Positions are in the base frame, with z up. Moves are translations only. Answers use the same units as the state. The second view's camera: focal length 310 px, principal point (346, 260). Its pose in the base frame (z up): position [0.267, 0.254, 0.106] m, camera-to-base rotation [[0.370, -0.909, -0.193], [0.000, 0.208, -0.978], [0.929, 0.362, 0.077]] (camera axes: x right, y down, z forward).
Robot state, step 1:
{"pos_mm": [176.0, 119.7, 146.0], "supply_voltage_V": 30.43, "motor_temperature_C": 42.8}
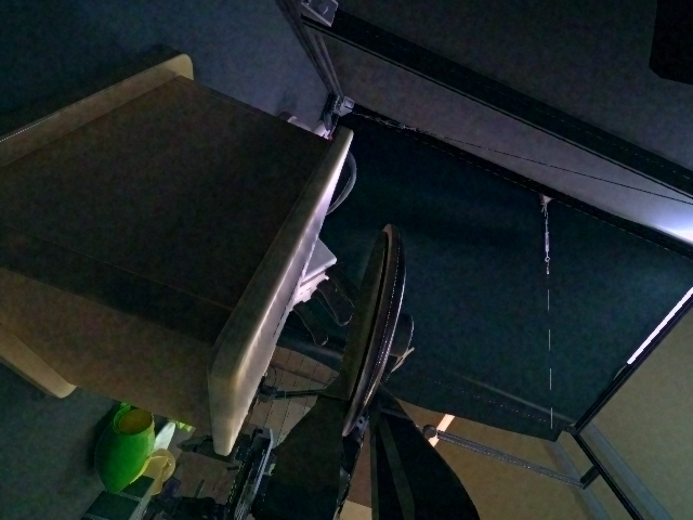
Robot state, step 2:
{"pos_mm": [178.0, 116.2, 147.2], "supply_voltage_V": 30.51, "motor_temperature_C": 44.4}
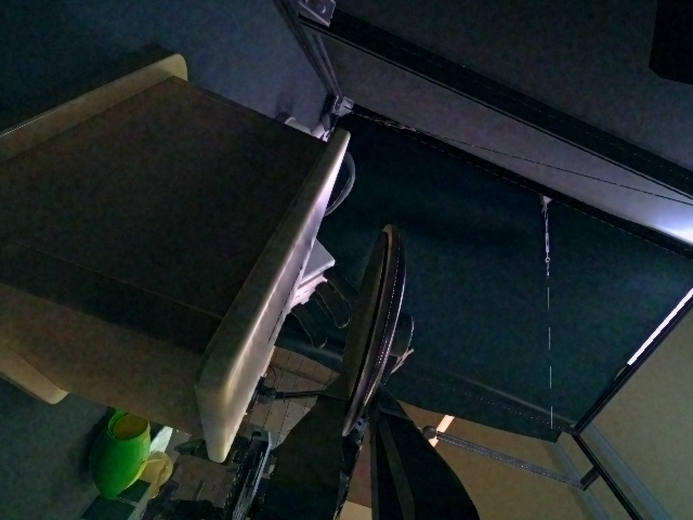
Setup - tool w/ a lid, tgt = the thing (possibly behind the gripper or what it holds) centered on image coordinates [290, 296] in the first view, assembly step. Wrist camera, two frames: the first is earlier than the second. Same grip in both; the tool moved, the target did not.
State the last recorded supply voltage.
30.51 V

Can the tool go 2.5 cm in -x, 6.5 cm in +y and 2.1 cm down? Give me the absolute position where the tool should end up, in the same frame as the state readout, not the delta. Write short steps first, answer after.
Now at [178.0, 116.2, 147.2]
Move by [-25.0, 65.0, -21.0]
x: 178.0 - 25.0 = 153.0
y: 116.2 + 65.0 = 181.2
z: 147.2 - 21.0 = 126.2
=> [153.0, 181.2, 126.2]
